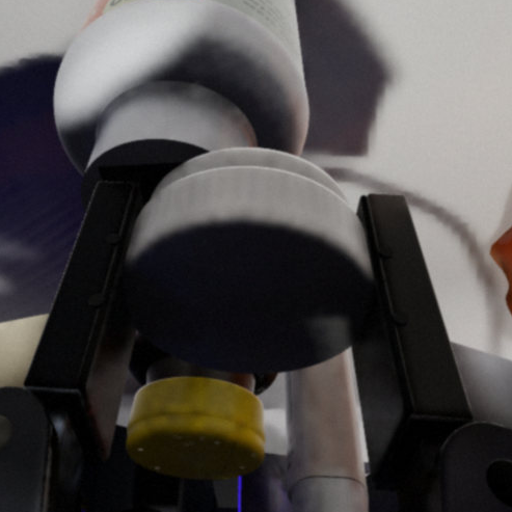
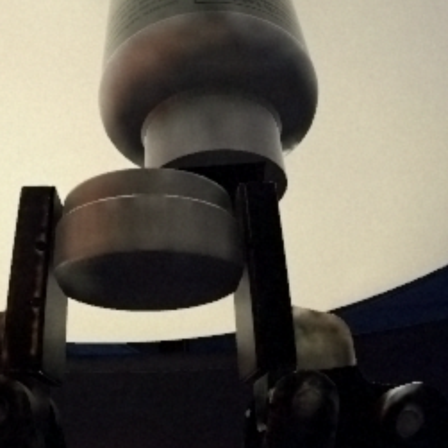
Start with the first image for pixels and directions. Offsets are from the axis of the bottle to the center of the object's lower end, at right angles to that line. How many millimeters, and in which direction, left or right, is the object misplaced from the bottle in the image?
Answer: 15.2 mm, right
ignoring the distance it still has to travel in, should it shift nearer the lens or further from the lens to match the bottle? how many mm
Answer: further from the lens, 1.2 mm
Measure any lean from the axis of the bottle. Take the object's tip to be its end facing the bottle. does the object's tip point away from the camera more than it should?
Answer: yes
